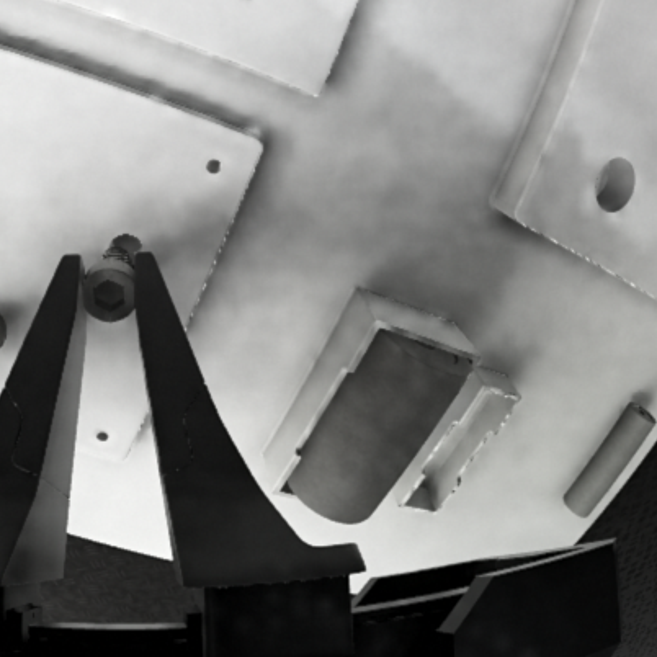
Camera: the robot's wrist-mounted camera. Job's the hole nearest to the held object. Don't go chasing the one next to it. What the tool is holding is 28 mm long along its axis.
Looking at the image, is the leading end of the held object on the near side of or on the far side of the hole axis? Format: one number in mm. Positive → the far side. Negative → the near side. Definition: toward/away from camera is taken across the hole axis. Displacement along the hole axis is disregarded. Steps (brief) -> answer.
Leading end at [116, 261], hole at [126, 250]
Gap along the axis ≈ 0.6 mm
Pushed straight in, it lands at [116, 260]
Its miss has a component of 11.3 px to the far side
Scale that way ≈ 3.51 px/mm
Offset = 11.3 / 3.51 = 3.2 mm
Answer: +3.2

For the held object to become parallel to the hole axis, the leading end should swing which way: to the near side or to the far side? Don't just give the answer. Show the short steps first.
Leading end at [116, 261]
20 mm back along its center line: [111, 284]
If it were straight, that would be at [109, 293]
The difference has a component of 9.2 px to the near side
At about 3.86 px/mm, that's 9.2 / 3.86 = 2.4 mm
Its back end leans asin(2.4 / 20) = 7° that way, so its leading end points to the far side
Answer: Near side

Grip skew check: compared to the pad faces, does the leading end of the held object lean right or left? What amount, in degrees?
0°
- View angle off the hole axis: 22°
